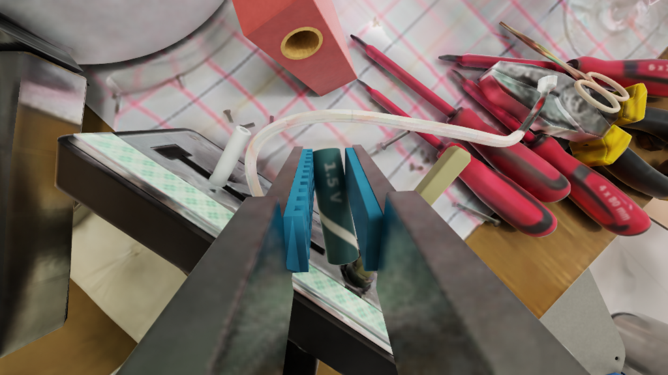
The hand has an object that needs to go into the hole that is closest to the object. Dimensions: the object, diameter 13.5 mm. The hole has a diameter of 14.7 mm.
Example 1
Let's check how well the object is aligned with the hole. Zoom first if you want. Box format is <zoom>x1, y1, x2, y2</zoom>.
<zoom>90, 0, 450, 360</zoom>
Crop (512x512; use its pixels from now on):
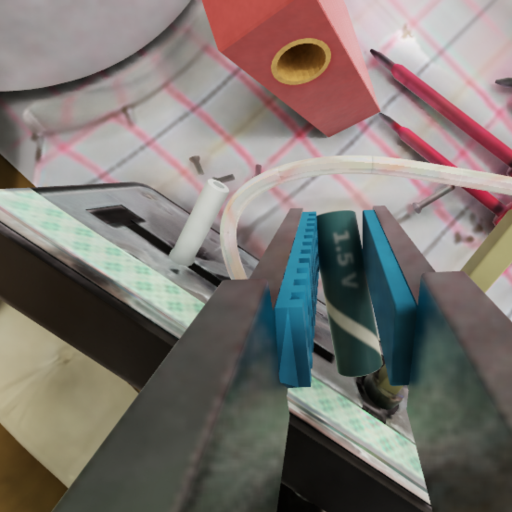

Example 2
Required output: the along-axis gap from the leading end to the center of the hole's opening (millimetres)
44.5

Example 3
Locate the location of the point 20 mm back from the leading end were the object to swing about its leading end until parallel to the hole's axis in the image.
[353, 278]

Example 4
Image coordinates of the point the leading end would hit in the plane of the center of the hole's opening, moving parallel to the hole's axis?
[286, 72]

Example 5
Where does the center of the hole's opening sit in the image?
[301, 63]

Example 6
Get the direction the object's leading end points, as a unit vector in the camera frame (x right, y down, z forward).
[-0.18, -0.98, 0.01]

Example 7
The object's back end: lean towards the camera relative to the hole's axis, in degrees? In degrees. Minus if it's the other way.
1

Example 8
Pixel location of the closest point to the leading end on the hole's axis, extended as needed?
[349, 208]

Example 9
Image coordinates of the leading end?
[333, 215]

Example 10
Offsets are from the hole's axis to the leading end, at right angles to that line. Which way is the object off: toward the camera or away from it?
Away from the camera, 1.5 mm.

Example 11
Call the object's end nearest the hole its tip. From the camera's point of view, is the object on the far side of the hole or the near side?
The far side

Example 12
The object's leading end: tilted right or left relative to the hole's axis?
Right

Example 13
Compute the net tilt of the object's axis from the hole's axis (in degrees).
8
